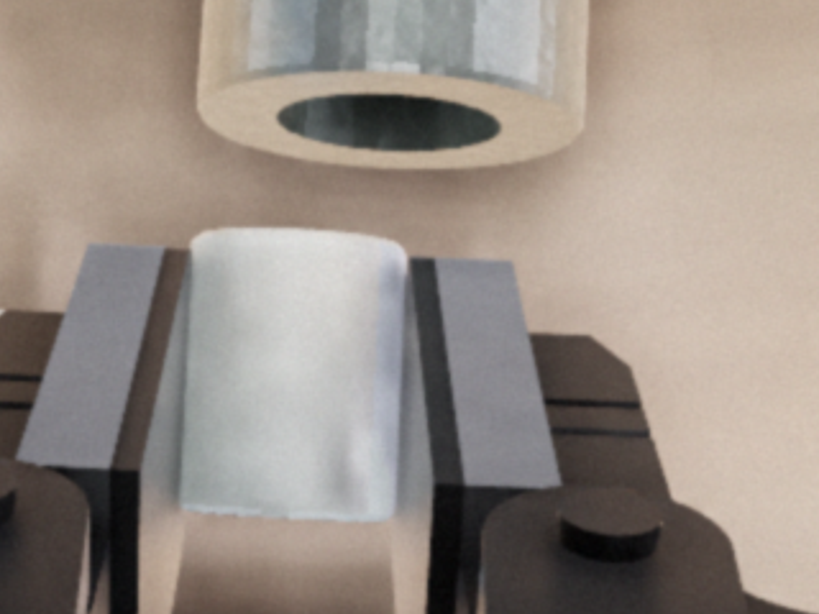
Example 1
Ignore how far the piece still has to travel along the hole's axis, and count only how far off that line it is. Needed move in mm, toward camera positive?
-3 mm

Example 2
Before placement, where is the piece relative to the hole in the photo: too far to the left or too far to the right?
It's too far to the left.

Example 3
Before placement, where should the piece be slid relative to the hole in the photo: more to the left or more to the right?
It should be slid more to the right.

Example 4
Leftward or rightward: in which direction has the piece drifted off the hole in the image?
Leftward

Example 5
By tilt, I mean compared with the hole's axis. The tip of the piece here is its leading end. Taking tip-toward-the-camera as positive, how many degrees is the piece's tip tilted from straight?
6 degrees
